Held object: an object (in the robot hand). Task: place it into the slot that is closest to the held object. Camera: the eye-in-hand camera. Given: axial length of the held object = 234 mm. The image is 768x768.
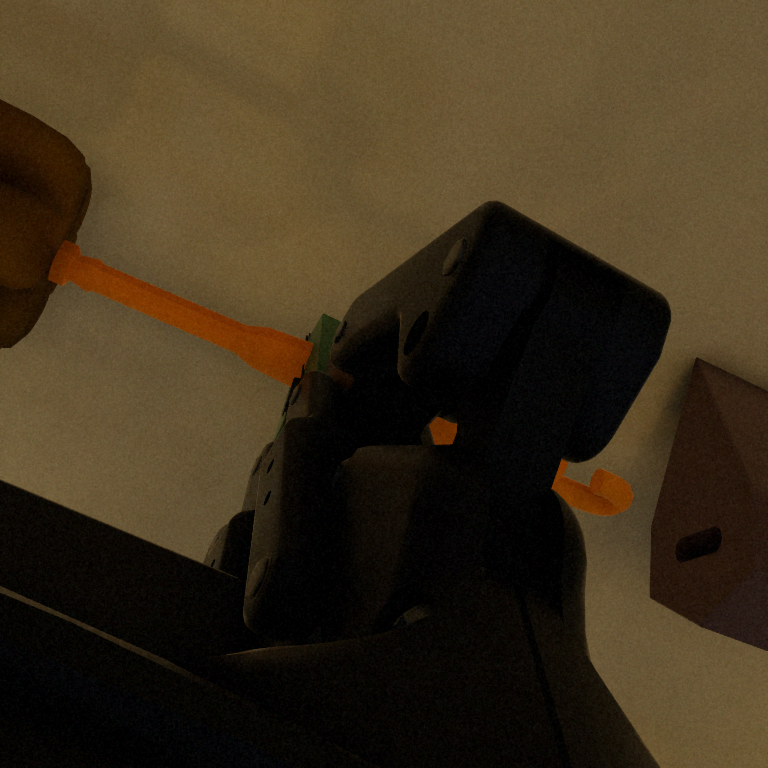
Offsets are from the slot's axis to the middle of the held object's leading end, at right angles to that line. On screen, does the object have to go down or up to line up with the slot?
Down

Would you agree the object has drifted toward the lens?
Yes

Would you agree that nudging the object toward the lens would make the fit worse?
Yes

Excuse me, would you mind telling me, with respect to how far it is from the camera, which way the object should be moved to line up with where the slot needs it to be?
Farther from the camera
